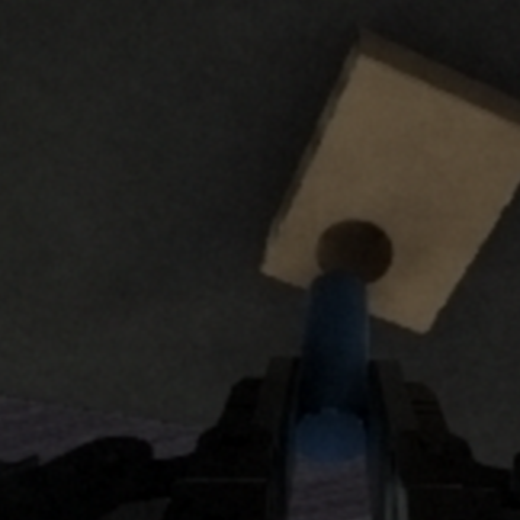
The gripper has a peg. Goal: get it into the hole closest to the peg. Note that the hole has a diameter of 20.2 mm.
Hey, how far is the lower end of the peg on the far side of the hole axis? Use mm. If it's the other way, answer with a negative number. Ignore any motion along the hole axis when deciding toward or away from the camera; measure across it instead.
12.3

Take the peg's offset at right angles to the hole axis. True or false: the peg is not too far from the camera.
False

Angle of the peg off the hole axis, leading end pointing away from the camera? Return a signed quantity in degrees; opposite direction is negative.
-1.6

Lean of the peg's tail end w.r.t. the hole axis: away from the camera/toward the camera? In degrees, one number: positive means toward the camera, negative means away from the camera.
-1.6

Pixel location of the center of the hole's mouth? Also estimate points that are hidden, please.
(354, 253)

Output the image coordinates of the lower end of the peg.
(337, 294)

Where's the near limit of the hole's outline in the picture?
(356, 219)

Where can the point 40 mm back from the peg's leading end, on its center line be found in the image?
(332, 403)

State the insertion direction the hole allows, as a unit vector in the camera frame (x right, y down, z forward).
[0.02, -0.49, 0.87]

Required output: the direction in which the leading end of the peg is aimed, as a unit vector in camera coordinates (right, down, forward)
[0.01, -0.52, 0.86]

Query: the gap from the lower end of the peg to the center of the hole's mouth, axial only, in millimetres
0.9 mm

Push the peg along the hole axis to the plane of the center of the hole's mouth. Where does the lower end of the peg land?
(337, 292)

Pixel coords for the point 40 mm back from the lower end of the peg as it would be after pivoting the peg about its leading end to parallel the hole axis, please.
(330, 399)

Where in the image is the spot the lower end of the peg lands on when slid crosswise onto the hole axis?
(354, 255)
